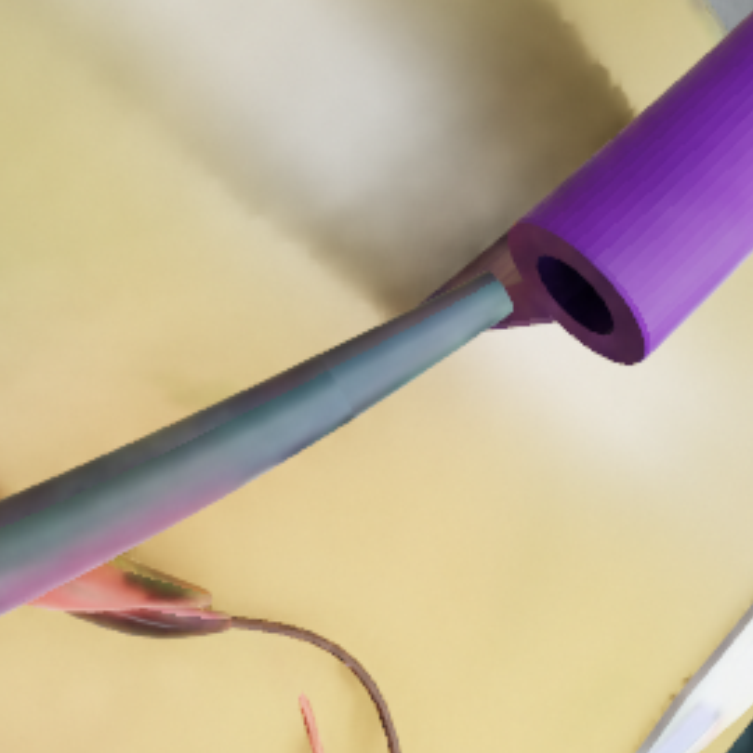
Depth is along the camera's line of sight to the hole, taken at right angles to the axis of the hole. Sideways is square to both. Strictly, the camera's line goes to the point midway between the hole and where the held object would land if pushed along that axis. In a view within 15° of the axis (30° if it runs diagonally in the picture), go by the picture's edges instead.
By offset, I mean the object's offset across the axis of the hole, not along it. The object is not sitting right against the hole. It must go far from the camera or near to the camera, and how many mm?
Near to the camera, by 5 mm.

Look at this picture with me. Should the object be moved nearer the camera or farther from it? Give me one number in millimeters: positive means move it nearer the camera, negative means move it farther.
+5 mm

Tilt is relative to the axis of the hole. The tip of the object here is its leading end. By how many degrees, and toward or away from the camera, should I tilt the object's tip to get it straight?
6 degrees, away from the camera.

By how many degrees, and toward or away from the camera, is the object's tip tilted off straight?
6 degrees, toward the camera.

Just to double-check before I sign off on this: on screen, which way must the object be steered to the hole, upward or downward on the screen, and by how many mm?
Downward, 6 mm

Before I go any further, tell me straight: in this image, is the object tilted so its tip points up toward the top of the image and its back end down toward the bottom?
No

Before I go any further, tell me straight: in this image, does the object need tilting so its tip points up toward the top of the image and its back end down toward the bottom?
Yes
